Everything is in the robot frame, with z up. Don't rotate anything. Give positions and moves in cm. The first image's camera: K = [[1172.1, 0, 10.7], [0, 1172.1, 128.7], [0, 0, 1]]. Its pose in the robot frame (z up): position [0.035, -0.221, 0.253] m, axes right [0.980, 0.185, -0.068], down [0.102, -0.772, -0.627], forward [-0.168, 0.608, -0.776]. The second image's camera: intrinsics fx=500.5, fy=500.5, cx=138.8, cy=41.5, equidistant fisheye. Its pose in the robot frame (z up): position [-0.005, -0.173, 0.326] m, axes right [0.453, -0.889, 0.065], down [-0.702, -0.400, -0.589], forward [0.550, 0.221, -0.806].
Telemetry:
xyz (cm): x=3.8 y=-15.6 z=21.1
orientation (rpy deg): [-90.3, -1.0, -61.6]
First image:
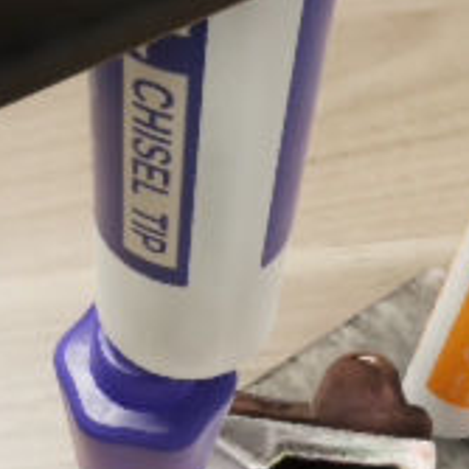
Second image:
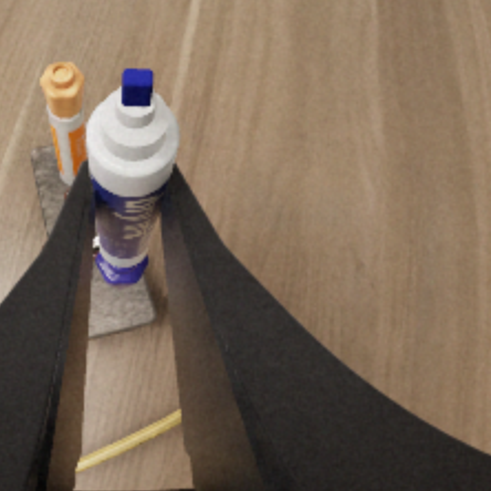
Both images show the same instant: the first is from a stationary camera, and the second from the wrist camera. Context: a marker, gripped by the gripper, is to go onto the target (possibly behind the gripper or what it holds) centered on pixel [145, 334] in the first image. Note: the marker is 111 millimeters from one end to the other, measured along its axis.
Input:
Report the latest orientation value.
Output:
[-90.3, -1.0, -61.6]
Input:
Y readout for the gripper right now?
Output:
-15.6
